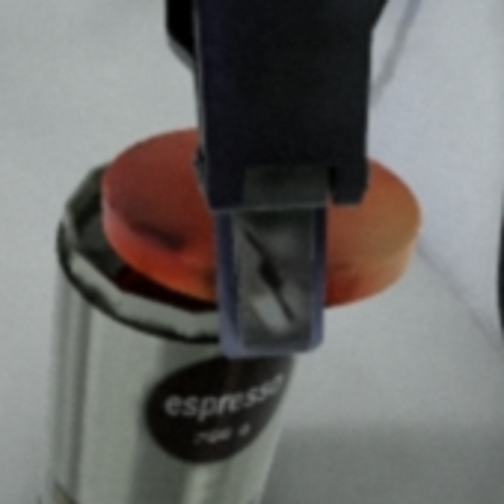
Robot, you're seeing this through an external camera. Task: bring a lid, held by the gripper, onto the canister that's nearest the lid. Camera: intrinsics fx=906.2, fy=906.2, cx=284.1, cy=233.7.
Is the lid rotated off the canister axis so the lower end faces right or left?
right
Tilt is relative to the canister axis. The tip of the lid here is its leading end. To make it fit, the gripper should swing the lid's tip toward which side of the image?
Left
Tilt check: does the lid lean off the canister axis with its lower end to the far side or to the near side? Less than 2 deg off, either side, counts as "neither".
near side
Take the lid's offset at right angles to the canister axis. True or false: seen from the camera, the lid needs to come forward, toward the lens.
False
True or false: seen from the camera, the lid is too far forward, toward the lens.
True
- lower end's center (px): (259, 224)
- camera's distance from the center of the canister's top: 24.0 cm
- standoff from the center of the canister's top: 12.2 mm
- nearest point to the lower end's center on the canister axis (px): (206, 184)
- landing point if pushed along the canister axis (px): (251, 262)
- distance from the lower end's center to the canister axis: 19.4 mm
